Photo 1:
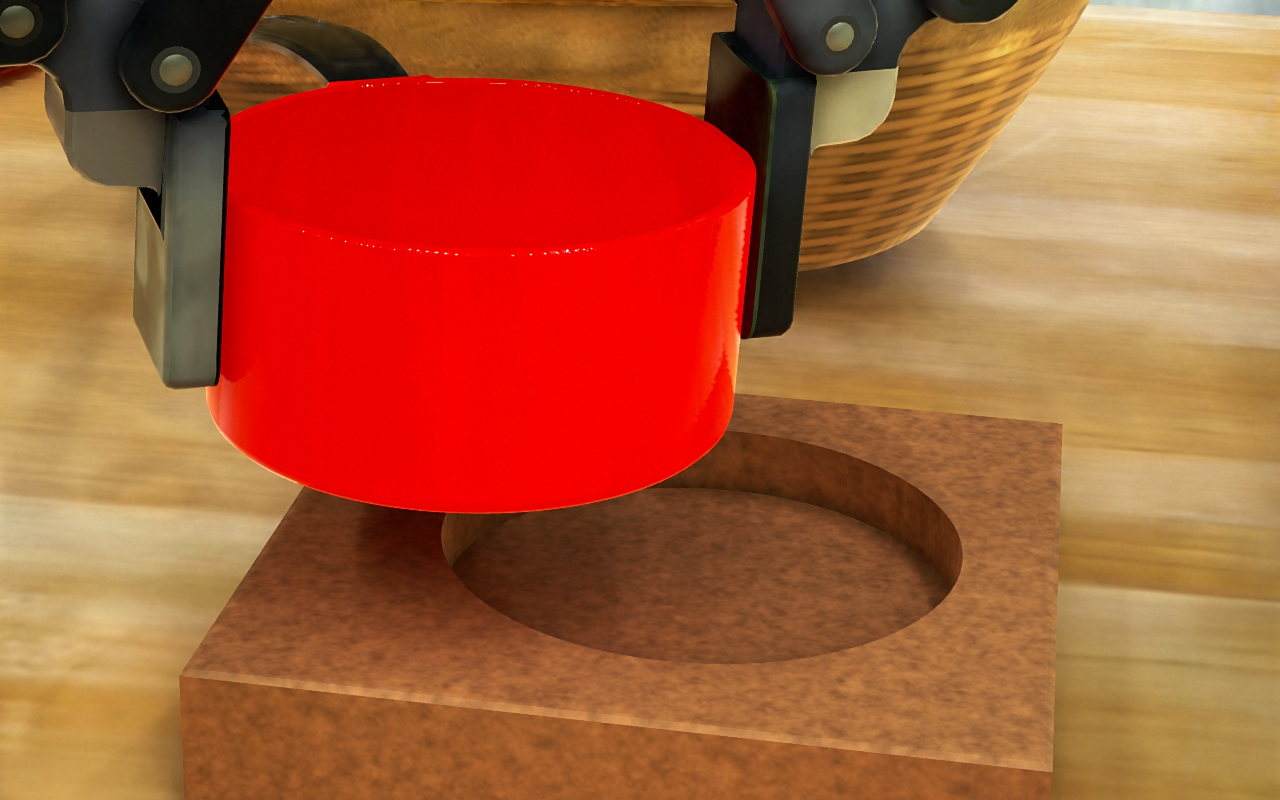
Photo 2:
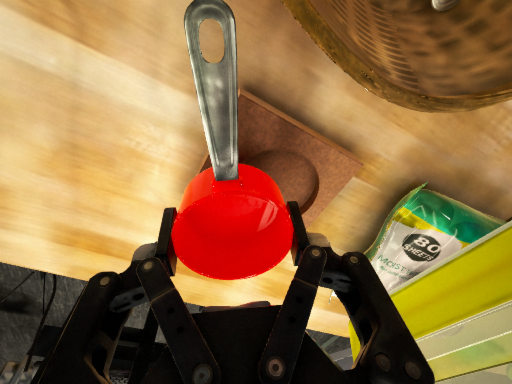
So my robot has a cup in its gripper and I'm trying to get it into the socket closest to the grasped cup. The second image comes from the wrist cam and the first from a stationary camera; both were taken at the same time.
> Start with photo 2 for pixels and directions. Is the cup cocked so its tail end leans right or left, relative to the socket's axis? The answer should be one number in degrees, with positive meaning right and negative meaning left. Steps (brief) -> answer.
Leading end at (233, 206)
30 mm back along its center line: (233, 235)
If it were straight, that would be at (233, 235)
The difference has a component of 0.6 px right
At about 1.63 px/mm, that's 0.6 / 1.63 = 0.4 mm
Its tail end leans asin(0.4 / 30) = 1° that way, so its leading end points left
Final answer: +1

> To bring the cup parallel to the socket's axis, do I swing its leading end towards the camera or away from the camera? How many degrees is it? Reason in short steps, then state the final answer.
Leading end at (233, 206)
30 mm back along its center line: (233, 235)
If it were straight, that would be at (233, 235)
The difference has a component of 0.1 px away from the camera
At about 1.2 px/mm, that's 0.1 / 1.2 = 0.1 mm
Its tail end leans asin(0.1 / 30) = 0° that way
Final answer: 0 degrees

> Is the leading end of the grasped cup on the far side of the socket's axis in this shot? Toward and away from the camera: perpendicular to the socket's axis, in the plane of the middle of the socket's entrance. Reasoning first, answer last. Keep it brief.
Photo 2: leading end at (233, 206), socket at (274, 191)
Photo 1: leading end at (471, 405), socket at (701, 535)
Let g be the gap along the axis, d the offset away from photo 2's camera, and s the offset to the right in photo 2
s ≈ -32.4 mm
In photo 2 it looks 3.3 mm out along the axis: 0.57 g + 0.81 d + 0.11 s = 3.3
In photo 1 it looks 16.1 mm out along the axis: 0.9 g - 0.39 d + 0.22 s = 16.1
Solving: g = 22.6 mm, d = -7.4 mm
Final answer: no
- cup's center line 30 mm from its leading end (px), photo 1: (475, 193)
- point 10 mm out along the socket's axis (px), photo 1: (704, 471)
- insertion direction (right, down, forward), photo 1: [-0.03, 0.92, 0.40]
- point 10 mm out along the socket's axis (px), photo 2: (276, 198)
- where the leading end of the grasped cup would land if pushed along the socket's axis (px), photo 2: (232, 188)
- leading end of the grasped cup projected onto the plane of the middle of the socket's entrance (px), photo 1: (470, 555)
